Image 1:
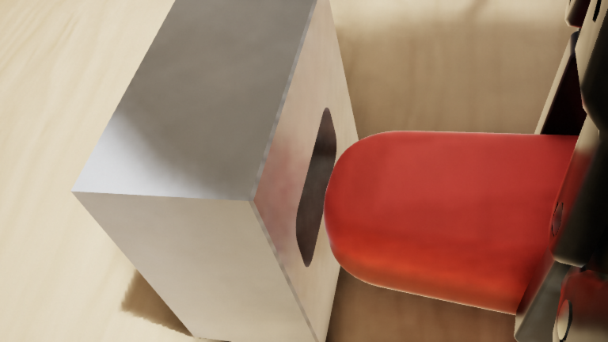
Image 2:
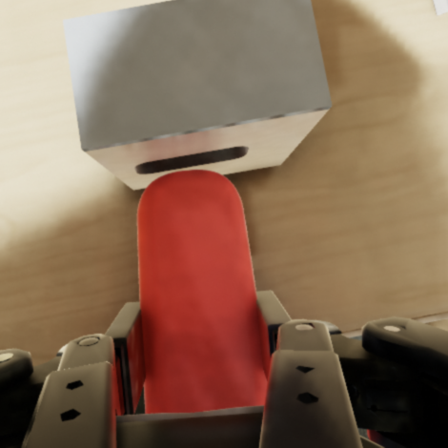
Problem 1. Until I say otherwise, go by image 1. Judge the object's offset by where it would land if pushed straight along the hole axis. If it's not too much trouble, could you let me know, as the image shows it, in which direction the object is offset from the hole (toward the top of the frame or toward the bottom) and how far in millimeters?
Toward the bottom of the frame, 3.3 mm
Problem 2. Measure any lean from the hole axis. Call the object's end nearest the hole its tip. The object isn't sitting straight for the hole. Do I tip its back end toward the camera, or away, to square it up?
Away
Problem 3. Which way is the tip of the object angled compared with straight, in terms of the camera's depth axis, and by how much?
Away from the camera, 3°
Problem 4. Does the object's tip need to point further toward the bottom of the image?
Yes
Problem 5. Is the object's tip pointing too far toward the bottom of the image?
No
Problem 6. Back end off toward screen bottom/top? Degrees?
Toward screen bottom, 3°
